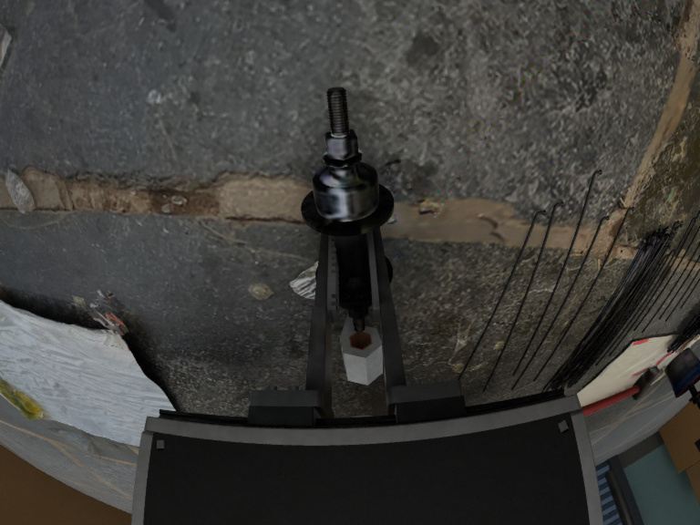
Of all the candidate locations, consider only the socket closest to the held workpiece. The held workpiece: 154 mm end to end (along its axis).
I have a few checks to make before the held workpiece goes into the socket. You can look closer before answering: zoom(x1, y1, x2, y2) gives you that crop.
zoom(310, 270, 420, 380)
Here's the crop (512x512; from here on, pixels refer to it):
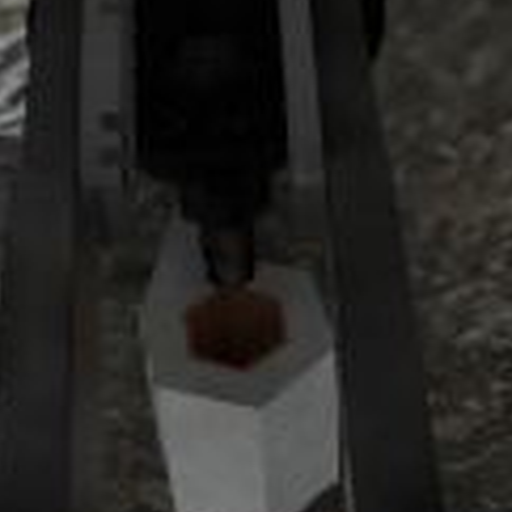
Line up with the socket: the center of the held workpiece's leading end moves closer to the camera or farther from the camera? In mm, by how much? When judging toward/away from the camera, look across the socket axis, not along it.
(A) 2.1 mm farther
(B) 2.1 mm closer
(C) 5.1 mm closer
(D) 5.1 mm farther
C
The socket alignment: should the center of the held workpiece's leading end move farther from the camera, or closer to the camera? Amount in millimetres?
closer, 5.1 mm
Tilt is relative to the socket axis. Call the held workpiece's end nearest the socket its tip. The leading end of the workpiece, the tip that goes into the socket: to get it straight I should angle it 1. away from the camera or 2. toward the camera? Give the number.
2
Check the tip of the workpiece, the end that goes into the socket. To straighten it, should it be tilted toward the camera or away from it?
Toward the camera
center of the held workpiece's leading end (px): [230, 272]
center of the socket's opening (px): [235, 327]
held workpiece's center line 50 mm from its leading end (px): [207, 39]
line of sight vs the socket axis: 38 degrees
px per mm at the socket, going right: 6.9
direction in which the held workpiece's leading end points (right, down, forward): [0.08, 0.71, 0.70]
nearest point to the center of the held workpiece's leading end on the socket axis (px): [232, 299]
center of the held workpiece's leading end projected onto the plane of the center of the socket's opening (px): [232, 300]
